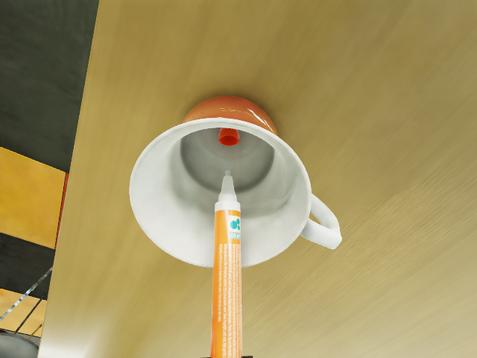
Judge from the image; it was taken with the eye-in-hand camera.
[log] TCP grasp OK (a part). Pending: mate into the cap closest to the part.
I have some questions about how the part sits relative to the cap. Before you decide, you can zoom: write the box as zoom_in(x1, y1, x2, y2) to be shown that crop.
zoom_in(170, 120, 270, 220)
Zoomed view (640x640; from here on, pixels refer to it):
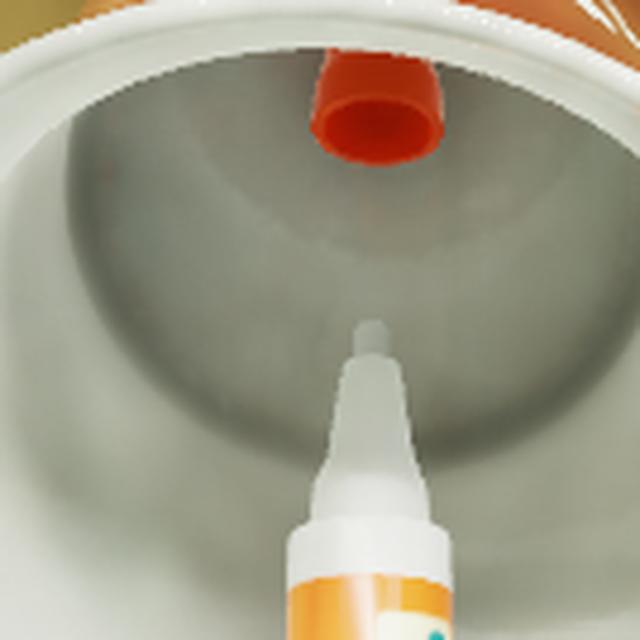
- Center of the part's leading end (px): (371, 324)
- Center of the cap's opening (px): (377, 130)
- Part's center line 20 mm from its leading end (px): (370, 496)
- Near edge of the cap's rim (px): (378, 99)
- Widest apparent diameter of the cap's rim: 110 px
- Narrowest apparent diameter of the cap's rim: 60 px
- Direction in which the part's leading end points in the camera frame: [-0.01, -0.92, 0.40]
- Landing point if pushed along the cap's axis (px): (375, 141)
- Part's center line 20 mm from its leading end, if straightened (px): (368, 498)
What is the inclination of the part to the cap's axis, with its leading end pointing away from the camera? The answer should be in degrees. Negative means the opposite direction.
2
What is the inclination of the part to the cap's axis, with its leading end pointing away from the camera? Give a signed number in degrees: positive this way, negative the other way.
2
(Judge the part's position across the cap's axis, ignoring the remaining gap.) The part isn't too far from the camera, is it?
Yes, it is.
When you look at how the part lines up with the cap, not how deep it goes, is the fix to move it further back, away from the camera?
No
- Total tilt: 2 deg
